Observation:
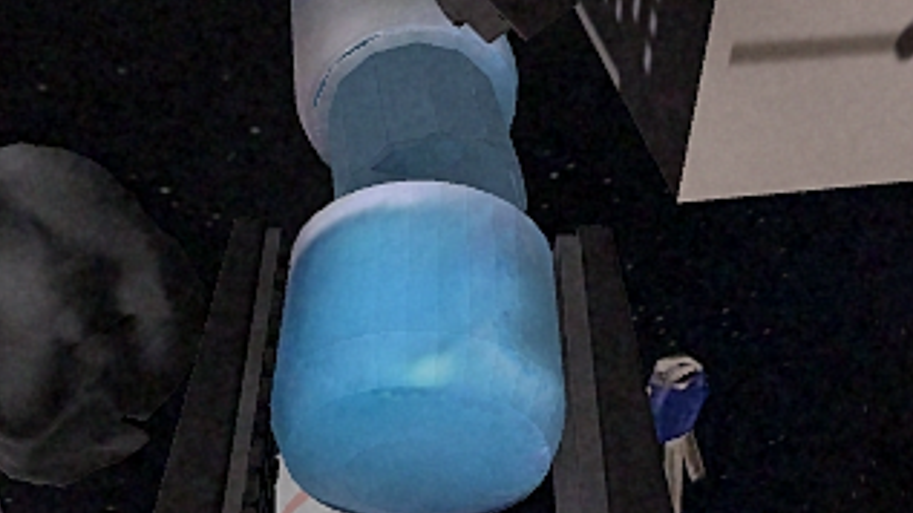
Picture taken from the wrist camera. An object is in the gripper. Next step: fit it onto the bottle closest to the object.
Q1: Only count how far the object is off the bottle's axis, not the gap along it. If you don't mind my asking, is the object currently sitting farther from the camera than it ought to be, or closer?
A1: closer

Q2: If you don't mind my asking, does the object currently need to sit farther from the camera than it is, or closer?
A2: farther

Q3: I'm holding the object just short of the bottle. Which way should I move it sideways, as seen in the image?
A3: Right.

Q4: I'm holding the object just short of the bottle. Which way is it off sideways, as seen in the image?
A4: Left.

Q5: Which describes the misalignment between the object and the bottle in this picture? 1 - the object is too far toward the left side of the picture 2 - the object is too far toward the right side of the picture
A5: 1

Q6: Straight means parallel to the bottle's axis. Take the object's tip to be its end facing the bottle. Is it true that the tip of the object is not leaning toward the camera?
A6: No

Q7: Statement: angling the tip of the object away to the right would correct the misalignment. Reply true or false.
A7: false

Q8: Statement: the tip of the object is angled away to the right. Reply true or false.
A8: true

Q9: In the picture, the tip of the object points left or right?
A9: right
